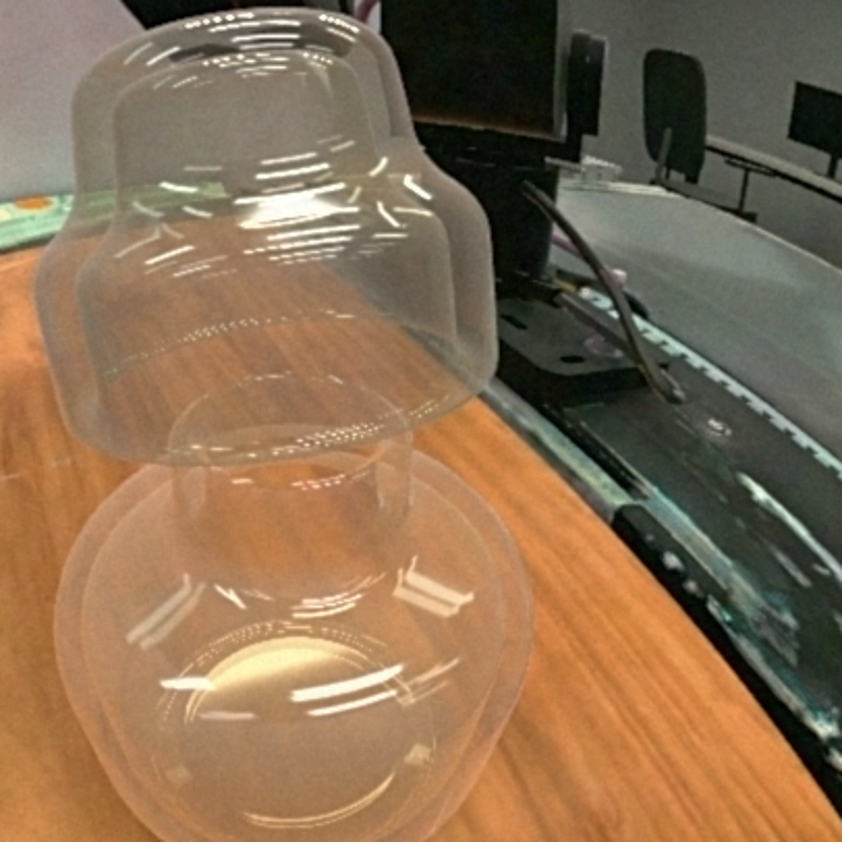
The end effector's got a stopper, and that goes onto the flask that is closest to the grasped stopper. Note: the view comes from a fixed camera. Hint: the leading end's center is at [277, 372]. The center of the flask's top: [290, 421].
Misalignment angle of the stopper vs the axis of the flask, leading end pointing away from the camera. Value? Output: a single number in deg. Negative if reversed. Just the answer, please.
-9

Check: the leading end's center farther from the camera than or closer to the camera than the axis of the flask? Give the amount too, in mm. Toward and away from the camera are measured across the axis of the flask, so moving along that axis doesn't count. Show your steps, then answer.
Leading end at [277, 372], flask at [290, 421]
Gap along the axis ≈ 15.4 mm
Pushed straight on, it lands at [281, 505]
Its miss has a component of 83.4 px closer to the camera
Scale that way ≈ 4.98 px/mm
Offset = 83.4 / 4.98 = 16.7 mm
=> Closer, 16.7 mm

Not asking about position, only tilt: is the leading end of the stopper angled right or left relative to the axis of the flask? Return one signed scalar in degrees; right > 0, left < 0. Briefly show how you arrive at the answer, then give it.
Leading end at [277, 372]
30 mm back along its center line: [224, 39]
If it were straight, that would be at [264, 28]
The difference has a component of 42.9 px left
At about 13.08 px/mm, that's 42.9 / 13.08 = 3.3 mm
Its top leans asin(3.3 / 30) = 6° that way, so its leading end points right
=> 6

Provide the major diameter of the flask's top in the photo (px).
235 px

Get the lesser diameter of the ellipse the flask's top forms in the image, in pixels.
124 px

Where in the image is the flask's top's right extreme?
[407, 419]

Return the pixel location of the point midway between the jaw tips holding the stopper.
[208, 36]

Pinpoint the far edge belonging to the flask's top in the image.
[287, 367]

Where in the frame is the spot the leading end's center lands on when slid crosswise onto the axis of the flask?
[287, 305]
